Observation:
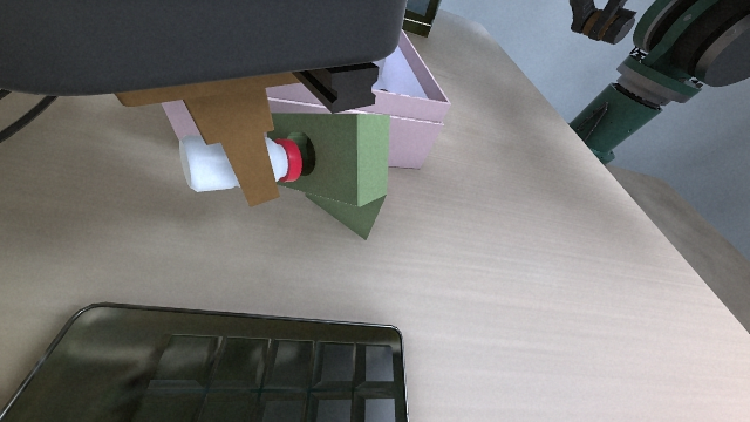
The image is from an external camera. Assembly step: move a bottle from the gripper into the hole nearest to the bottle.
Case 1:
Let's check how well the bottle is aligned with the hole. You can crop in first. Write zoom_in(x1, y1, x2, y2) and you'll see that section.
zoom_in(120, 40, 350, 270)
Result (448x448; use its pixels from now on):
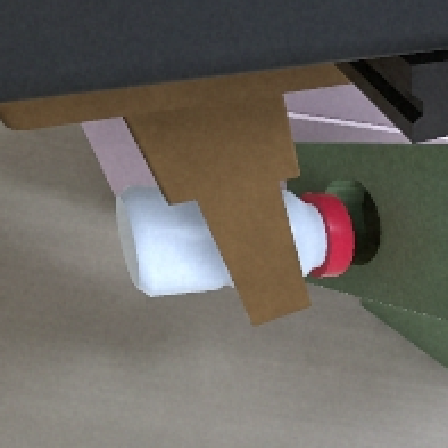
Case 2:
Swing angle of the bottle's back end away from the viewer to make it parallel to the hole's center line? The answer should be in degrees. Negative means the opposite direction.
-10
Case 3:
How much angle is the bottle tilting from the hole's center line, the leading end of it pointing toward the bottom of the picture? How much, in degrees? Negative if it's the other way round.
6
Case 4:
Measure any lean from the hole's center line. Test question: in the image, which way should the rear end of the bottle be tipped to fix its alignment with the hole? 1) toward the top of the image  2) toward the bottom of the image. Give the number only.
2
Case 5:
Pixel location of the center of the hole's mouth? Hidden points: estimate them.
[350, 222]
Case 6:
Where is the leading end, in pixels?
[335, 235]
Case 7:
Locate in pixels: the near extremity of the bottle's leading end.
[355, 231]
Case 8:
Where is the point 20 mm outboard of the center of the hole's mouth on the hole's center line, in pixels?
[282, 231]
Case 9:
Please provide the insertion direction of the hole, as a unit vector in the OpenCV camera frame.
[0.55, -0.30, 0.78]
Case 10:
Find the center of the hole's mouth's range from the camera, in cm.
13.3 cm
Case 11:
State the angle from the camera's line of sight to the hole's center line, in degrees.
52
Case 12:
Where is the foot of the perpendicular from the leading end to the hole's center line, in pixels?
[335, 224]
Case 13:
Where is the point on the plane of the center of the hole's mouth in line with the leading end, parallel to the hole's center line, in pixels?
[350, 232]
